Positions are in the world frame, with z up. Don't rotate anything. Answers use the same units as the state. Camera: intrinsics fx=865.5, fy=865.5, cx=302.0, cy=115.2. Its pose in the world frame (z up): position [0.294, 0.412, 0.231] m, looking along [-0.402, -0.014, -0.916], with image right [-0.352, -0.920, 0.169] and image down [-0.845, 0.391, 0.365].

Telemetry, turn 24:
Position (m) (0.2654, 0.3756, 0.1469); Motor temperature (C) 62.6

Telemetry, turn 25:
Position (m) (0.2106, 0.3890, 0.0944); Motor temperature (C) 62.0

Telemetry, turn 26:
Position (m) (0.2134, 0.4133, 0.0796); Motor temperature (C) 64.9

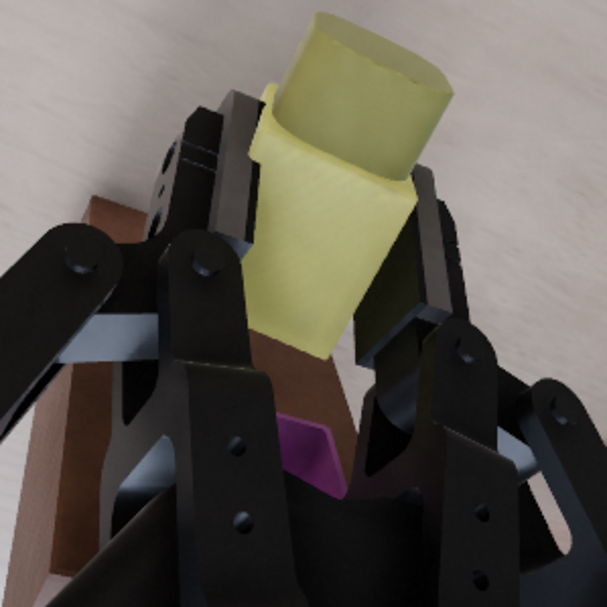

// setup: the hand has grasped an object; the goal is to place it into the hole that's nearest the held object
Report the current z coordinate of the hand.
0.0796 m
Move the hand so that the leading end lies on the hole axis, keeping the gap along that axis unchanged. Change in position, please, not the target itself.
(-0.0121, -0.0112, 0.0111)
